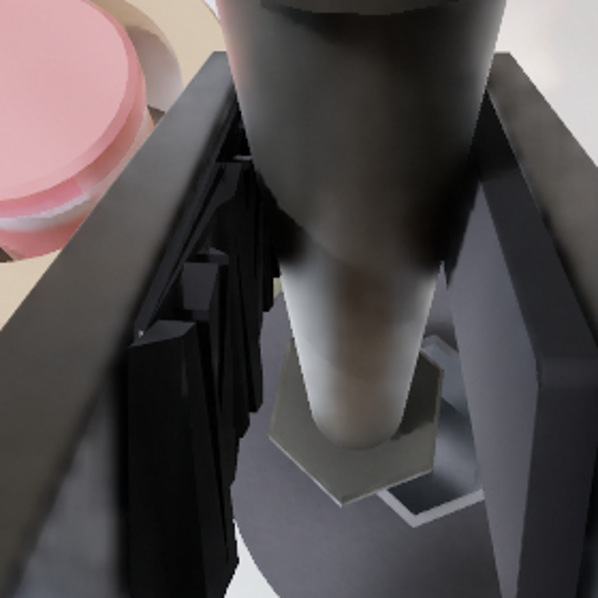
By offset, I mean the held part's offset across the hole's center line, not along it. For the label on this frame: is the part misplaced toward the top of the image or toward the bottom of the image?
Bottom

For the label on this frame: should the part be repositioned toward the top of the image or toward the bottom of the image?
Top

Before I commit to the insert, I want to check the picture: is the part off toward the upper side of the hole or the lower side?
It's off toward the lower side in the picture.

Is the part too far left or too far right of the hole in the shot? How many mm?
Left, 15.0 mm
